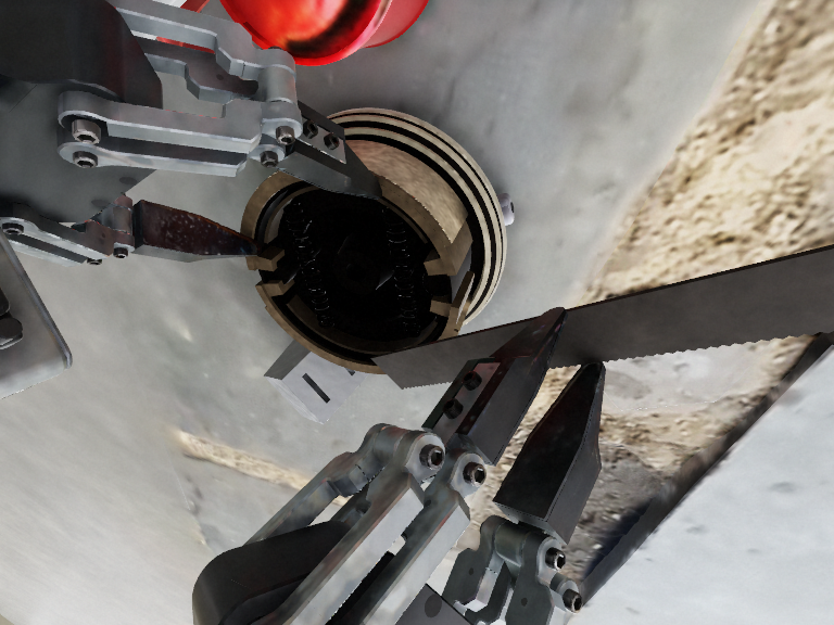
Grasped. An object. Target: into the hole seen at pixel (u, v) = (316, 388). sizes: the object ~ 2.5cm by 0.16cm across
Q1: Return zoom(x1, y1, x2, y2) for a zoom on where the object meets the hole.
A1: zoom(220, 210, 550, 540)
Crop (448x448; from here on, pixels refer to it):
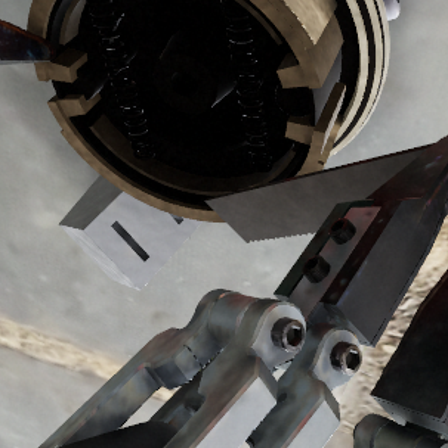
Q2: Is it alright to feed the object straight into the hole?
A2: No. Swing the object's tail end 10° down in the image and 3° closer to the camera, pivoting on its leading end. Twist it 4° clockwise, as seen from its tail end. Move the object 16.5 mm down in the image and 5.6 mm farther from the camera. Then guide it straight in.
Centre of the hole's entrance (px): (130, 241)
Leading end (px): (226, 220)
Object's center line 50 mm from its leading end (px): (316, 204)
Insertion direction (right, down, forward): [-0.57, 0.05, 0.82]
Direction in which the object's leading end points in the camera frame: [-0.63, 0.21, 0.75]
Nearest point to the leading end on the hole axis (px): (231, 265)
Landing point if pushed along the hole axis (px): (127, 208)
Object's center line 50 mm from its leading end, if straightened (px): (307, 230)
